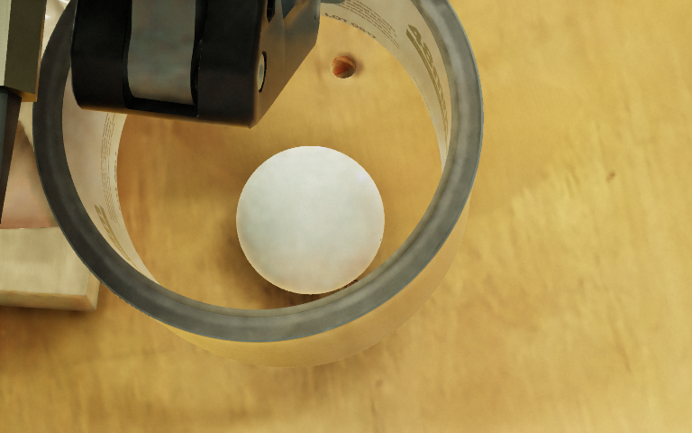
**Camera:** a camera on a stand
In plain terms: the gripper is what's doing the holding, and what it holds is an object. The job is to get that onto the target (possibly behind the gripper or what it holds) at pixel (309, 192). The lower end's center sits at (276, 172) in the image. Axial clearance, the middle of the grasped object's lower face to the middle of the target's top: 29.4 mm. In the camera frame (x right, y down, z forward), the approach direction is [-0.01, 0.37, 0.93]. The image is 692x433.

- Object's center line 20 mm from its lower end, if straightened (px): (272, 136)
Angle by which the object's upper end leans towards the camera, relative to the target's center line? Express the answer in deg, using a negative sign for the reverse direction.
10
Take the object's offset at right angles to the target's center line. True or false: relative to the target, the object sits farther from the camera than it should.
False
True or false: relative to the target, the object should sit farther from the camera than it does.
True
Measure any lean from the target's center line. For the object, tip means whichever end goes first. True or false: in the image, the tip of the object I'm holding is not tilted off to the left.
True
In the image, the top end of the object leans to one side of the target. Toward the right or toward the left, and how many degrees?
Toward the left, 5°
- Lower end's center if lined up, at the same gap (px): (306, 144)
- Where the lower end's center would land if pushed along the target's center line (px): (281, 219)
